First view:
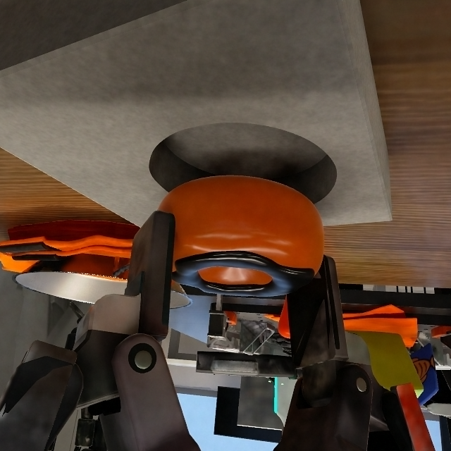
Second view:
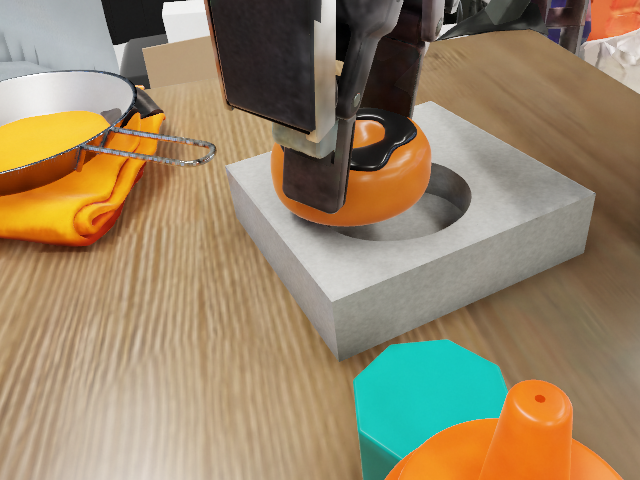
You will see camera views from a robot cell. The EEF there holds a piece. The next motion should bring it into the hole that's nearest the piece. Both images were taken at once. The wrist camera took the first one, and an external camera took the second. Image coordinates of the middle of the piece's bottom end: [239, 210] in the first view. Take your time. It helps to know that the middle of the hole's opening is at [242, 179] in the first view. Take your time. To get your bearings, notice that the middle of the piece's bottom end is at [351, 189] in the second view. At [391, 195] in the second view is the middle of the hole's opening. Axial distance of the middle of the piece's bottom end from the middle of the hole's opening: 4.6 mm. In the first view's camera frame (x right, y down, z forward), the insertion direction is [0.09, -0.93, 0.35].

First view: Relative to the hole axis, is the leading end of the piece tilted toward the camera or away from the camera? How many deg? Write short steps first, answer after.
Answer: Leading end at [239, 210]
20 mm back along its center line: [236, 262]
If it were straight, that would be at [235, 263]
The difference has a component of 0.5 px toward the camera
At about 0.76 px/mm, that's 0.5 / 0.76 = 0.7 mm
Its back end leans asin(0.7 / 20) = 2° that way, so its leading end points away from the camera
So: away, 2°

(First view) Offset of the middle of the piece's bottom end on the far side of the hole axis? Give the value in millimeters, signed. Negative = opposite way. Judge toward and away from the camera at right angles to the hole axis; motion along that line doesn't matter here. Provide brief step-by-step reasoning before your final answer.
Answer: The first view: leading end at [239, 210], hole at [242, 179]
The second view: leading end at [351, 189], hole at [391, 195]
Let g be the gap along the axis, d the offset away from the first view's camera, and s the offset to the right in the first view
s ≈ 0.0 mm
In the first view it looks 11.2 mm out along the axis: 0.89 g + 0.46 d = 11.2
In the second view it looks -15.6 mm across the axis (right is positive): -1.0 d + 0.08 s = -15.6
Solving: g = 4.5 mm, d = 15.6 mm
So: 15.6

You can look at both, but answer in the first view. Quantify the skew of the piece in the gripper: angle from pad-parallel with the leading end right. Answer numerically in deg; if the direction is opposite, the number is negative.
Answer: 0

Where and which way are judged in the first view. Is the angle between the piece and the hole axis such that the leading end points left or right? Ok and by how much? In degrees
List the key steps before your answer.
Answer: Leading end at [239, 210]
20 mm back along its center line: [236, 262]
If it were straight, that would be at [235, 263]
The difference has a component of 0.6 px right
At about 2.89 px/mm, that's 0.6 / 2.89 = 0.2 mm
Its back end leans asin(0.2 / 20) = 1° that way, so its leading end points left
So: left, 1°
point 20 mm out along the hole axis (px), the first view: [237, 236]
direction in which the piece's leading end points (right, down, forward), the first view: [0.08, -0.92, 0.38]
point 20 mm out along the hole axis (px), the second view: [389, 151]
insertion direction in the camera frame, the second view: [0.10, 0.80, 0.59]
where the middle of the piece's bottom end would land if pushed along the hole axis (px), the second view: [352, 199]
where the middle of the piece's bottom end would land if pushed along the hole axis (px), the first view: [240, 198]

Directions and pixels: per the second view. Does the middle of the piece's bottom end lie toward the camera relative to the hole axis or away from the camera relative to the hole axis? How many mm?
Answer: toward, 0.7 mm

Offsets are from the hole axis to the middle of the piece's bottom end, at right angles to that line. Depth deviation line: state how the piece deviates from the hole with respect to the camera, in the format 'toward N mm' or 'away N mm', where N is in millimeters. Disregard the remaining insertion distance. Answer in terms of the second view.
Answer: toward 0.7 mm
